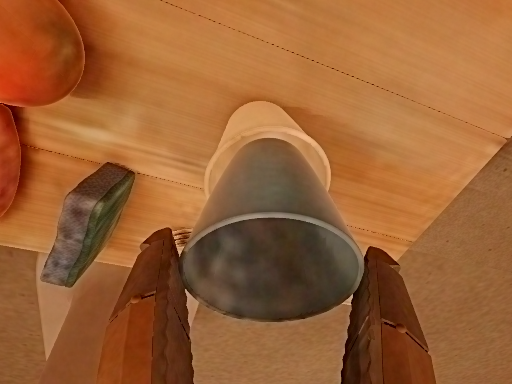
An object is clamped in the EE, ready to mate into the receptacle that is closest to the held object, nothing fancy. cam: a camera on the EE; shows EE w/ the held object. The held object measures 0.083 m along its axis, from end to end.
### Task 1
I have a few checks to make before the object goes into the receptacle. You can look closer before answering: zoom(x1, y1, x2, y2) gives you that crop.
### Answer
zoom(140, 30, 440, 330)
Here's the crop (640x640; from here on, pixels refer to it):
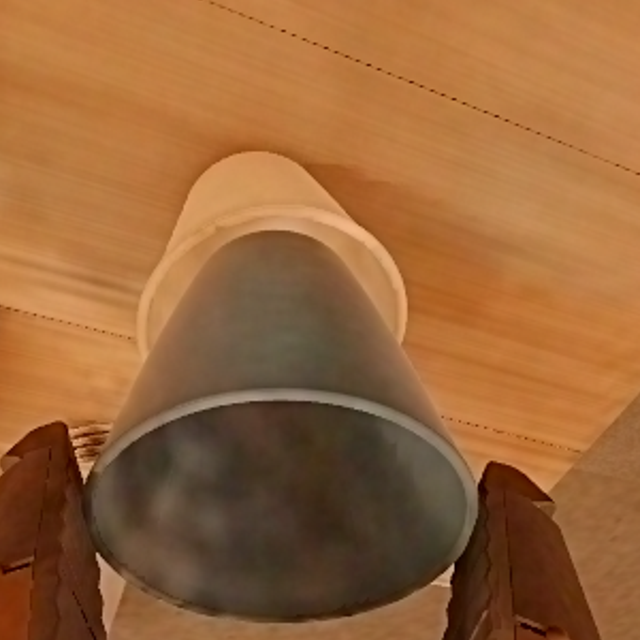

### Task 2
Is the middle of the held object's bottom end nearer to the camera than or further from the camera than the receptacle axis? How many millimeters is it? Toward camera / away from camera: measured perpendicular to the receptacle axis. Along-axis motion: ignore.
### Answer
17.9 mm nearer

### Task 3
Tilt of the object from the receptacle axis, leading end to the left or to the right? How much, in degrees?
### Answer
6° right

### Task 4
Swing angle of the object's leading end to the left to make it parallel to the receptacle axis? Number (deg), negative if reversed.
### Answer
+6

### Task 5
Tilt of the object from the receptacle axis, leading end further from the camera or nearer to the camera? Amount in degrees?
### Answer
3° nearer

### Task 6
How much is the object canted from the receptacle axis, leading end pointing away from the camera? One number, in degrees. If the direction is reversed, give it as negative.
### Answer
-3

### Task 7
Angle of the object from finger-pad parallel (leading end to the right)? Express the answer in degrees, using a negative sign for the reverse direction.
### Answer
0
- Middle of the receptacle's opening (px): (273,335)
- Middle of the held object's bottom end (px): (273,296)
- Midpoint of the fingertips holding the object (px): (277,461)
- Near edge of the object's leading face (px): (260,228)
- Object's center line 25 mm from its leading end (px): (274,349)
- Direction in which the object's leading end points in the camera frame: [0.02, -0.65, 0.76]
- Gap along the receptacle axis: 4.4 mm
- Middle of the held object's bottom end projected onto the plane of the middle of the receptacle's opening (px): (272,288)
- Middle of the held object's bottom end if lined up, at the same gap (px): (274,343)
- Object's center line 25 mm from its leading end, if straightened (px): (283,344)
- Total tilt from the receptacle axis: 7°
